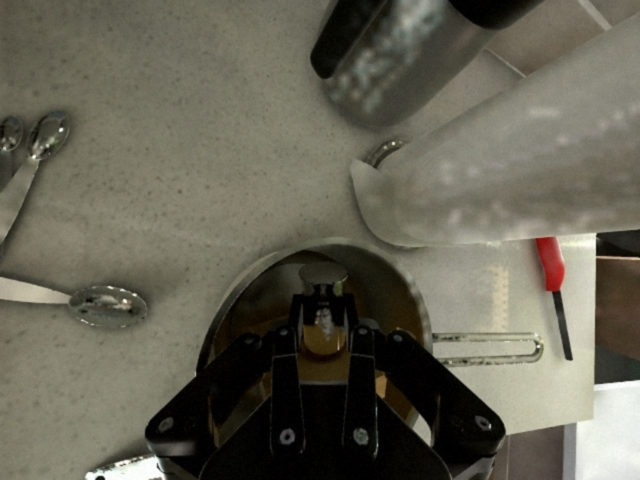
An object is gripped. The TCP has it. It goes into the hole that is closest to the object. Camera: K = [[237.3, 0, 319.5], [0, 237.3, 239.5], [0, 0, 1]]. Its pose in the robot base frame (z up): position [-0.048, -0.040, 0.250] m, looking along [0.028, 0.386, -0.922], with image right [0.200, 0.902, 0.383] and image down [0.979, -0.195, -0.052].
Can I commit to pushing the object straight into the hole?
Not yet. Swing the object's back end 4° to the near side, pivoting on its leading end. Shift the object 2.1 mm left. Then guide it straight in.
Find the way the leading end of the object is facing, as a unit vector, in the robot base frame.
[0.94, -0.04, -0.35]
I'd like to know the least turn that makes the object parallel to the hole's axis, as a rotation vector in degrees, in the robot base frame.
[1, 4, 2]
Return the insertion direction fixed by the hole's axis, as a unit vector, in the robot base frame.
[0.91, 0.00, -0.41]
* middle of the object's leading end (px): (324, 339)
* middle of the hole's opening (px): (321, 343)
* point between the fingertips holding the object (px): (323, 304)
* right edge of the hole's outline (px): (342, 342)
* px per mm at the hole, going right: 1.3
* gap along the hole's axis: 3.5 mm
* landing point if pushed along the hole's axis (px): (324, 342)
